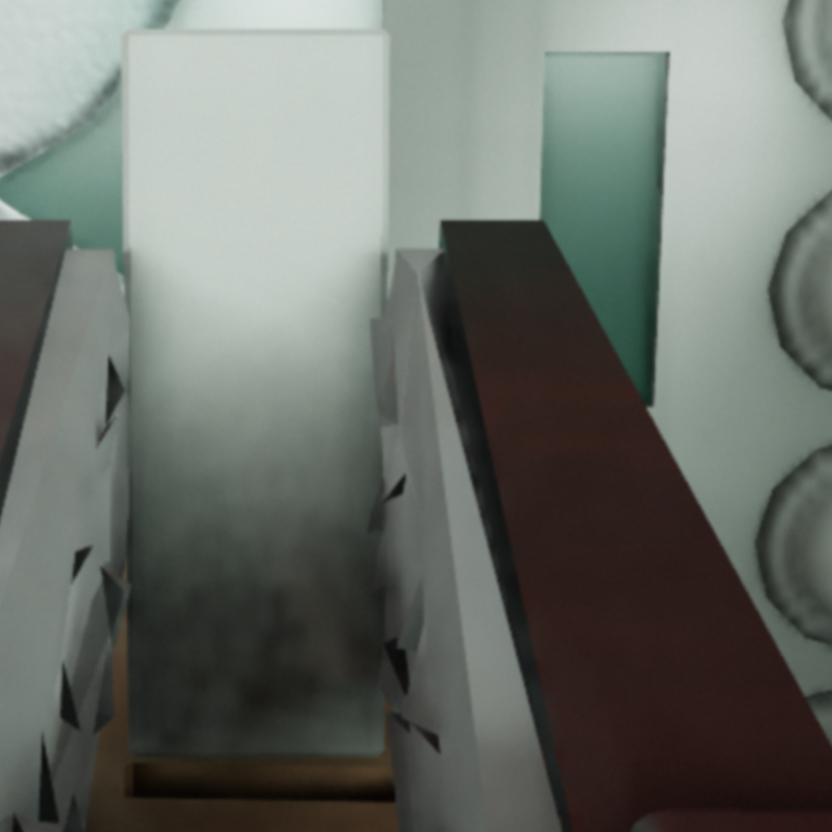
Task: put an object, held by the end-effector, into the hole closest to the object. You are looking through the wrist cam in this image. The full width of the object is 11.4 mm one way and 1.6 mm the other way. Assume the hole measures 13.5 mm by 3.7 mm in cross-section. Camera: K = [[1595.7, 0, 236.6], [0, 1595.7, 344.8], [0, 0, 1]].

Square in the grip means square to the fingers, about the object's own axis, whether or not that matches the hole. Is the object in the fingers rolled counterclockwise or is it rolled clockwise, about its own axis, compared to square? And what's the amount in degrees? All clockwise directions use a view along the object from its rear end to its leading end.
counterclockwise, 1.5°

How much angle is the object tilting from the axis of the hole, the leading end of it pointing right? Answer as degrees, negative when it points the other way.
0.7

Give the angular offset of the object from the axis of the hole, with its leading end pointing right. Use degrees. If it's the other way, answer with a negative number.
0.7

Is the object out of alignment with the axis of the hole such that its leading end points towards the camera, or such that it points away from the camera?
towards
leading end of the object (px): [256, 752]
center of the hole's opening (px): [271, 782]
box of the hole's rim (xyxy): [117, 762, 425, 803]
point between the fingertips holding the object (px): [254, 392]
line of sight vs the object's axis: 69.4°
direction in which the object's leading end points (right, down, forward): [0.00, 0.99, 0.11]
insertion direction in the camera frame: [-0.01, 0.99, 0.16]
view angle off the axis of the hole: 65.7°
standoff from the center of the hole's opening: 1.3 mm
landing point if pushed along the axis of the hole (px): [255, 780]
